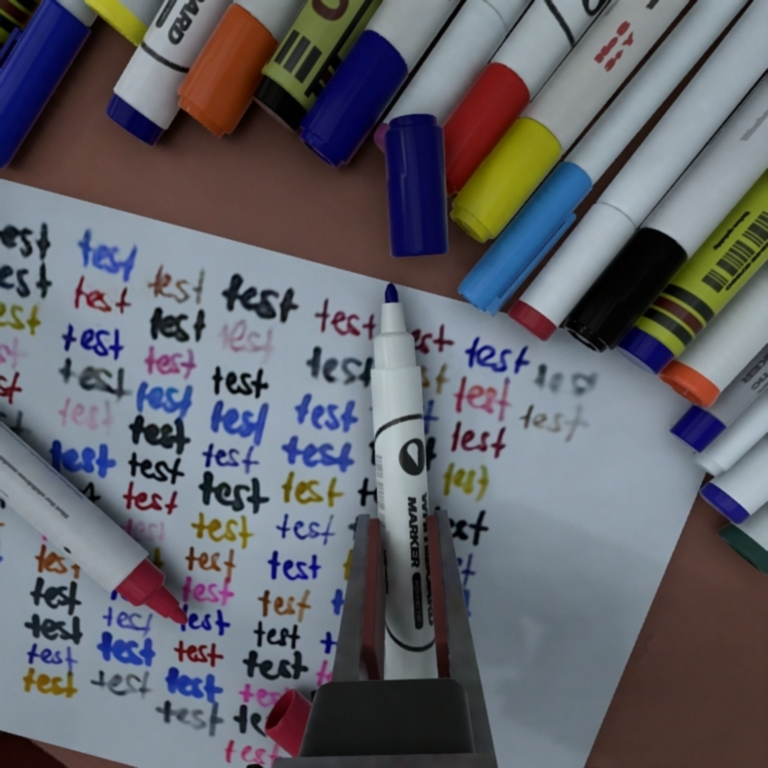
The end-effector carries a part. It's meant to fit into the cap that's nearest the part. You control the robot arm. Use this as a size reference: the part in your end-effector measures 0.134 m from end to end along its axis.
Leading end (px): [390, 282]
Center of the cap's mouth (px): [419, 255]
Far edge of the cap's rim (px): [418, 254]
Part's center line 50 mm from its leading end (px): [399, 440]
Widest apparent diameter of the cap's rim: 47 px
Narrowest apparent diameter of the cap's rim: 1 px
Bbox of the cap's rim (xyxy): [395, 253, 443, 256]
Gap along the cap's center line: 8 mm
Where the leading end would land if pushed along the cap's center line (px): [388, 256]
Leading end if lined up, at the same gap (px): [420, 283]
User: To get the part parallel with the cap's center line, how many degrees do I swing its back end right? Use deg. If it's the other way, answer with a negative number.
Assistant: 0
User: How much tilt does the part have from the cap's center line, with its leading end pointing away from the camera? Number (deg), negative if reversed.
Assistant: 14
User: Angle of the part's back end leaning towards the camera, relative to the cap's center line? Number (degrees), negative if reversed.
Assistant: 14
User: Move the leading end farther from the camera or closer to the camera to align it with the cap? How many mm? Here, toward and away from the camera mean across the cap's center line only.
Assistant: Hard to tell from this view: somewhere between 18 mm closer and 12 mm farther. I'd look again from closer, or from another side.
